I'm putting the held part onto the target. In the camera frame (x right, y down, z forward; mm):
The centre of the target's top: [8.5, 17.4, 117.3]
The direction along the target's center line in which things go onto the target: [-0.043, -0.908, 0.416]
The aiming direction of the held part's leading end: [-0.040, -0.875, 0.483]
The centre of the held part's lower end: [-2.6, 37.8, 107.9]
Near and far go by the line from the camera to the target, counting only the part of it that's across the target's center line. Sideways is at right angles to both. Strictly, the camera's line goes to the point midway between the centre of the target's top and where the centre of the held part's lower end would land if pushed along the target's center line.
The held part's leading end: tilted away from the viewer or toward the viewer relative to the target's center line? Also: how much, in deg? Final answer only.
4 deg away
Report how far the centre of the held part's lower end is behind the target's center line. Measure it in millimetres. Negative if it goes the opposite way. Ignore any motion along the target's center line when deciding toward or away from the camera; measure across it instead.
-0.5
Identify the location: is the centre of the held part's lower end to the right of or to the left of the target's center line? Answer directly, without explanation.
left
